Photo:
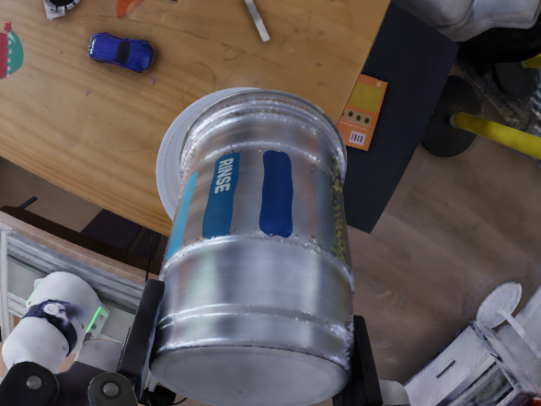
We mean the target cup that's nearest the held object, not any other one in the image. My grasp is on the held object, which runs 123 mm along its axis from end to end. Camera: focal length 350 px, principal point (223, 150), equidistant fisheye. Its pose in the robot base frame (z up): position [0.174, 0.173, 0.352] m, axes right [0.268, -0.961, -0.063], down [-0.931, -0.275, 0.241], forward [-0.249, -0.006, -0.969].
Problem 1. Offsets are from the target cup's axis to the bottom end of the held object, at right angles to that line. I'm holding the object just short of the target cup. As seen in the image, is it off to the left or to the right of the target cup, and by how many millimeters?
To the right, 12 mm

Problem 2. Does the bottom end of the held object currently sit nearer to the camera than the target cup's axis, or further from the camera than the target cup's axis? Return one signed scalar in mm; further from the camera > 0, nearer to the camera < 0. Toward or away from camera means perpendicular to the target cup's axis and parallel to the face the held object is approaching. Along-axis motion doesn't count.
-14

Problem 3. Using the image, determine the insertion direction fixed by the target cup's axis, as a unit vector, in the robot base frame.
[0.00, 0.00, -1.00]

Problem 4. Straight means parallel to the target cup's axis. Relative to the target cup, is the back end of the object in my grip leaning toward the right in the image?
No

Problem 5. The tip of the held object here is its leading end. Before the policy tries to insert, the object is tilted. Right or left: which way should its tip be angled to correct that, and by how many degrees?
Left, 5 degrees

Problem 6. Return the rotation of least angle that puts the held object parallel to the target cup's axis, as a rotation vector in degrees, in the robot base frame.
[-2, 19, 0]

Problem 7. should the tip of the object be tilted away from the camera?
yes

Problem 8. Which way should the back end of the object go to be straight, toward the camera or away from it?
Toward the camera, by 18°.

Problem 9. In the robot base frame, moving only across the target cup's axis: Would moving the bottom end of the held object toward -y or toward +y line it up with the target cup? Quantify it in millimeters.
+y, 6 mm

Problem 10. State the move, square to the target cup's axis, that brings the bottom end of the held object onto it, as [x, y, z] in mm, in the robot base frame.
[-17.4, 5.9, 0.0]

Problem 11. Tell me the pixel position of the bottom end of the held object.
(262, 167)

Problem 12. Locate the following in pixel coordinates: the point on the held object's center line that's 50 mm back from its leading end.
(260, 230)

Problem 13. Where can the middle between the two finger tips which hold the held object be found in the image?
(254, 303)

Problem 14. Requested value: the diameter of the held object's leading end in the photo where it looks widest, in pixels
167 px

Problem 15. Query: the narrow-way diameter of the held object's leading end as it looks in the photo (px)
138 px

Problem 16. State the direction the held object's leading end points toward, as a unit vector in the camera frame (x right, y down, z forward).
[0.11, -0.54, 0.84]

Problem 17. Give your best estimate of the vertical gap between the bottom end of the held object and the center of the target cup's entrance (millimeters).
23 mm

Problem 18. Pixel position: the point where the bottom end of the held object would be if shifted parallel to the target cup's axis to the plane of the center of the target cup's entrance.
(261, 156)

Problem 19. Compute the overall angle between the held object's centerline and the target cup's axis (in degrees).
19°
